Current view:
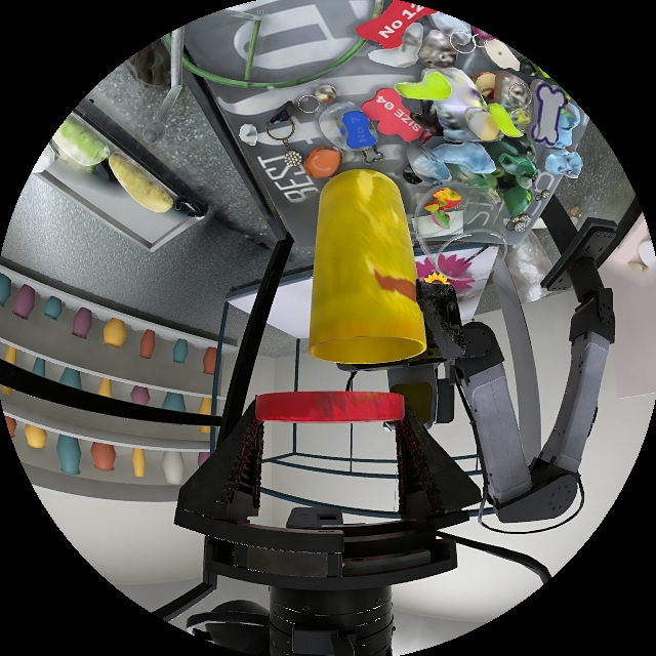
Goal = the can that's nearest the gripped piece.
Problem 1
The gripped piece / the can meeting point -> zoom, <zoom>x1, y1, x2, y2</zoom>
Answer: <zoom>90, 160, 480, 550</zoom>
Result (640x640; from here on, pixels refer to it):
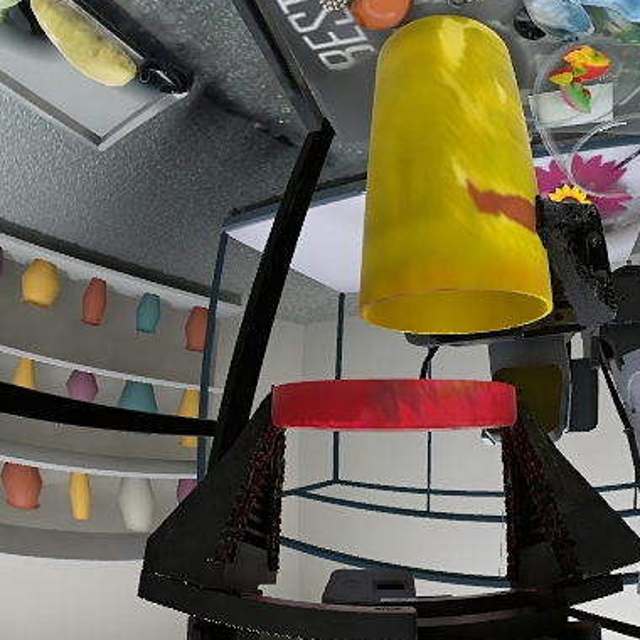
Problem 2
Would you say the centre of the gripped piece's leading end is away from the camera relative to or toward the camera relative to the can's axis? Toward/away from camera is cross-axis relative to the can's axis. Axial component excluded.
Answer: toward
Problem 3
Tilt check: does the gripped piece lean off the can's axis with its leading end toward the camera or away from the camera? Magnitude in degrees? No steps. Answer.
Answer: 5 degrees away
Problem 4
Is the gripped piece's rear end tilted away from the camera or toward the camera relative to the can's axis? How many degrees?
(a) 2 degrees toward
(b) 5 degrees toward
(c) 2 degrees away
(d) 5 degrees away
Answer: b
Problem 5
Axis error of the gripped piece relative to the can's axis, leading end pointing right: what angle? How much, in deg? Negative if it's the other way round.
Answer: -1
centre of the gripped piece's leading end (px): (394,396)
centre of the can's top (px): (455,316)
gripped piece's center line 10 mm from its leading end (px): (394,423)
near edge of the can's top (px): (464,287)
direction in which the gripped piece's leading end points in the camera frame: [0.00, -0.91, 0.41]
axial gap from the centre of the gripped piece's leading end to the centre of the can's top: 34.1 mm
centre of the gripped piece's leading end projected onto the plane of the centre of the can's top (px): (395,307)
